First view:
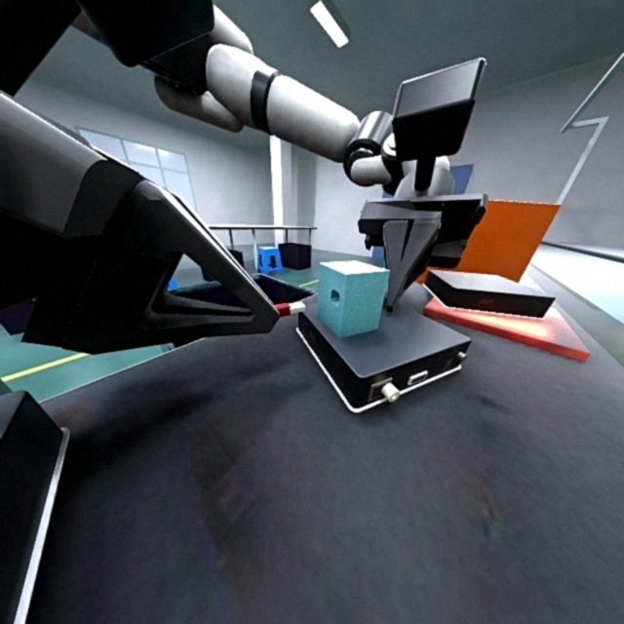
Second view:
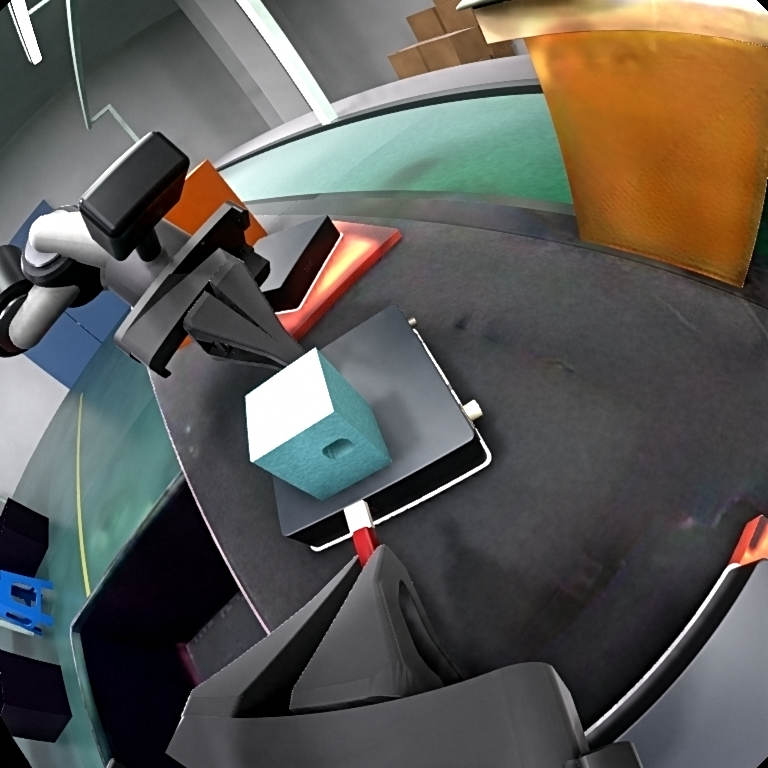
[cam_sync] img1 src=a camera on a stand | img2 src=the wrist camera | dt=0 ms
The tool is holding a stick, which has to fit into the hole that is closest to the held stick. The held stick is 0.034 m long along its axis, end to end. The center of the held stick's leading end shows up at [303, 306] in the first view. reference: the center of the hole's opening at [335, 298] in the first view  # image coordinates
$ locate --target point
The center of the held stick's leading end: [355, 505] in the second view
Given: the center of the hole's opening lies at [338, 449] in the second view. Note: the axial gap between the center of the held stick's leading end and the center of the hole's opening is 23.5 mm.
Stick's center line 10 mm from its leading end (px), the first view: [289, 308]
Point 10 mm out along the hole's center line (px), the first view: [322, 299]
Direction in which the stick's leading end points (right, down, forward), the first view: [0.93, -0.18, 0.33]
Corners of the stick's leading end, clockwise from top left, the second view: [343, 508], [362, 499], [367, 502], [348, 511]
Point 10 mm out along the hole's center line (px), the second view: [344, 470]
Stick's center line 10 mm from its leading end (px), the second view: [363, 530]
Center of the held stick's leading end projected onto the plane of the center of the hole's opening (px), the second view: [340, 454]
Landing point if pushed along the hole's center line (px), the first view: [333, 301]

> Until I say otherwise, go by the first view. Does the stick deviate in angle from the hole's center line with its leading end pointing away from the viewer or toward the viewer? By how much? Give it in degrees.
Toward, 3 degrees

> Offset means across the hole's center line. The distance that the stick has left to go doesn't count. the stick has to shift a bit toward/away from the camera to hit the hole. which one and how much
toward, 3.0 mm

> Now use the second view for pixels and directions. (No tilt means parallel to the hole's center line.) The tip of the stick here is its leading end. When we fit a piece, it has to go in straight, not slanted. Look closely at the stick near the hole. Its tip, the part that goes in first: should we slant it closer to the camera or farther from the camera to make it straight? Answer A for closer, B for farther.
B

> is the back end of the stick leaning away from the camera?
yes
